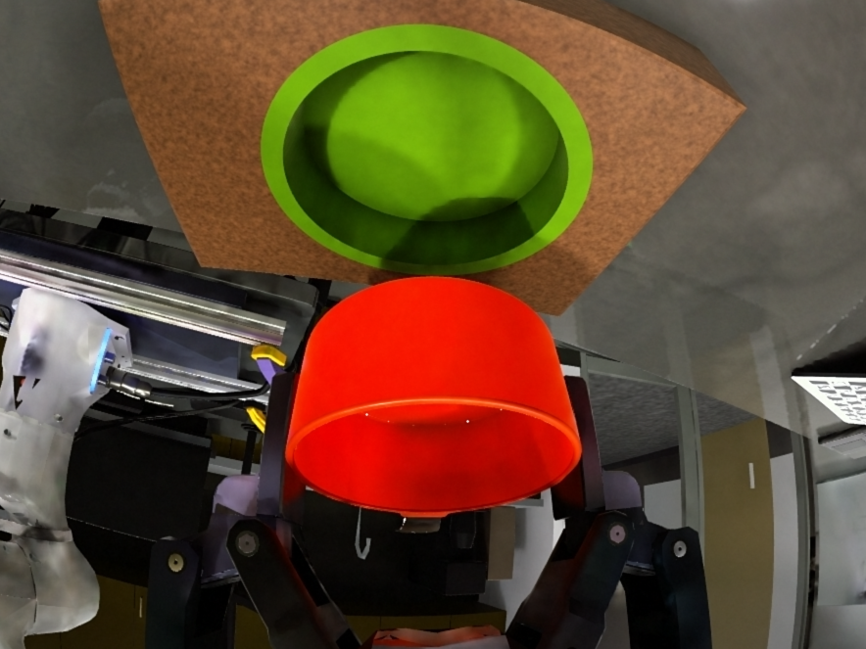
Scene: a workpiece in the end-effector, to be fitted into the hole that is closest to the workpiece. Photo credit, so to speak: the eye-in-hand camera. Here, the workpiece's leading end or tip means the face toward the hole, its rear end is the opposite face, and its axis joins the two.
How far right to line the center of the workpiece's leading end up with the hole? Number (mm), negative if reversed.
-7.2
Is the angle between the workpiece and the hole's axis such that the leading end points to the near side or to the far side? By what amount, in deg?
far side, 14°
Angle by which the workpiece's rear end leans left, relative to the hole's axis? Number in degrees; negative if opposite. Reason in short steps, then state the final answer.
Leading end at (431, 363)
30 mm back along its center line: (433, 461)
If it were straight, that would be at (423, 468)
The difference has a component of 8.3 px right
At about 3.89 px/mm, that's 8.3 / 3.89 = 2.1 mm
Its rear end leans asin(2.1 / 30) = 4° that way, so its leading end points left
Final answer: -4
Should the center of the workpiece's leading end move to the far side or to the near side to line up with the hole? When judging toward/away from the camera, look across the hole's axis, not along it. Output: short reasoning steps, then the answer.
Leading end at (431, 363), hole at (422, 181)
Gap along the axis ≈ 38.0 mm
Pushed straight in, it lands at (439, 257)
Its miss has a component of 73.4 px to the far side
Scale that way ≈ 2.21 px/mm
Offset = 73.4 / 2.21 = 33.2 mm
Final answer: near side
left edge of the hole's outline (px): (283, 176)
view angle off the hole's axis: 43°
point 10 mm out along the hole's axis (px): (419, 207)
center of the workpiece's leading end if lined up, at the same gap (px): (407, 302)
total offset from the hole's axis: 33.9 mm
